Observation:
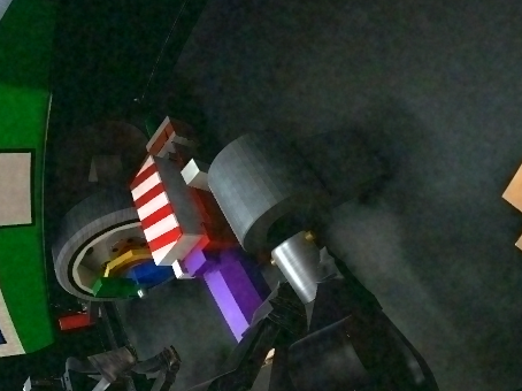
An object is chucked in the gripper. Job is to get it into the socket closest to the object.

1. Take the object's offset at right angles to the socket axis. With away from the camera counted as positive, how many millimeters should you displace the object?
-2.1 mm
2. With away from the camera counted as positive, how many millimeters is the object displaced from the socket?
2.1 mm
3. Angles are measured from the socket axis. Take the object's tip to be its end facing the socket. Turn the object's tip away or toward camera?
away
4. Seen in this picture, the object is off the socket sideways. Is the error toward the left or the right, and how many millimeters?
Toward the left, 4.6 mm
